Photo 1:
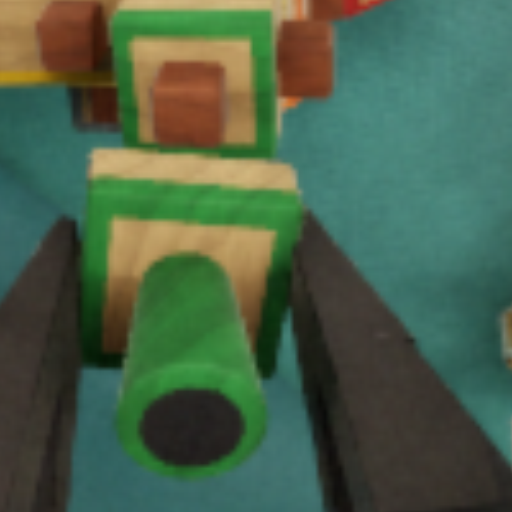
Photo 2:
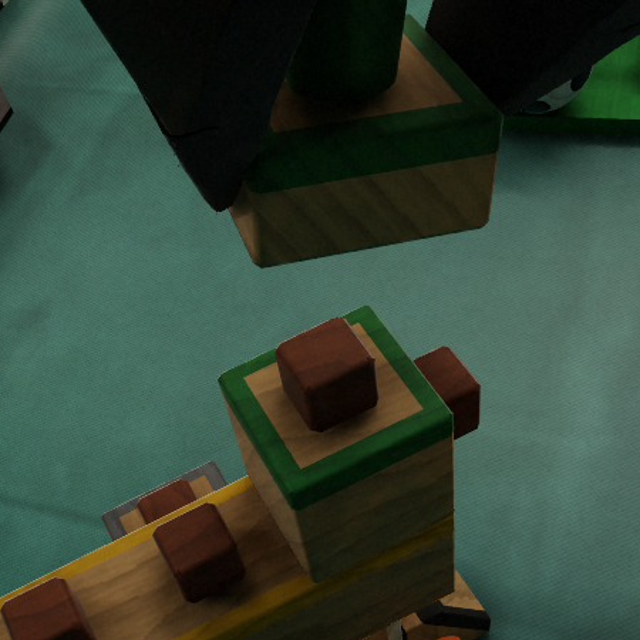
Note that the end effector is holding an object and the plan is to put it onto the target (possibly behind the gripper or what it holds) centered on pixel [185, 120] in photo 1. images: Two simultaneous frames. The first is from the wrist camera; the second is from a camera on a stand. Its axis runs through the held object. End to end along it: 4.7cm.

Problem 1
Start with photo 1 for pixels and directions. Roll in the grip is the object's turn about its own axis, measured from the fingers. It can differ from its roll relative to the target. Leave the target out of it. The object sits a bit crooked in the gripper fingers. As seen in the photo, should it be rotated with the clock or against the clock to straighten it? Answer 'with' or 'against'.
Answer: against
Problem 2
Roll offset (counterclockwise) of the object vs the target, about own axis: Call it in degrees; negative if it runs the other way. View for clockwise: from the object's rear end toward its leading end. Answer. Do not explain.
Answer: -10
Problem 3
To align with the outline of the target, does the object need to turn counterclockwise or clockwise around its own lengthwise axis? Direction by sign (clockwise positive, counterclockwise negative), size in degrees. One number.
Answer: -10
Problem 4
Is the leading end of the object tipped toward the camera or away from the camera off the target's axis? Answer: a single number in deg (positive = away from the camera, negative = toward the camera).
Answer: +10
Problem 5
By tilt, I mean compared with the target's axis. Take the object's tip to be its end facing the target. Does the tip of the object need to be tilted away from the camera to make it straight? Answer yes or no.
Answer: no
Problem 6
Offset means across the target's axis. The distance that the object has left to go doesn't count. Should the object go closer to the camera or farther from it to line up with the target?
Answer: Closer
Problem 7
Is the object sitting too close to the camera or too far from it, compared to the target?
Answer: Too far
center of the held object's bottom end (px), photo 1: (182, 241)
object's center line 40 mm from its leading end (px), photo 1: (190, 393)
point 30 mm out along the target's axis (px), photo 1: (156, 212)
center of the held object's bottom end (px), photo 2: (337, 191)
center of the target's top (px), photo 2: (323, 350)
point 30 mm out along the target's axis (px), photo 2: (299, 207)
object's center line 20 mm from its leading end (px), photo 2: (340, 40)
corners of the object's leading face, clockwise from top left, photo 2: (200, 156), (407, 122), (491, 231), (255, 274)
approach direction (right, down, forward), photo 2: [0.16, 0.51, 0.85]
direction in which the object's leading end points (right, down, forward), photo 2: [0.04, 0.67, 0.75]
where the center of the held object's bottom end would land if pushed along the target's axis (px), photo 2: (358, 351)
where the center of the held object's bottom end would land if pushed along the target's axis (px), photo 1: (210, 137)
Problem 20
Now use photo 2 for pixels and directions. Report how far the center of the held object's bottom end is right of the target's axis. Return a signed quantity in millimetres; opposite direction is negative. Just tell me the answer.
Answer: +5.6
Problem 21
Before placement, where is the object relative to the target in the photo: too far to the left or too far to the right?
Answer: It's too far to the right.
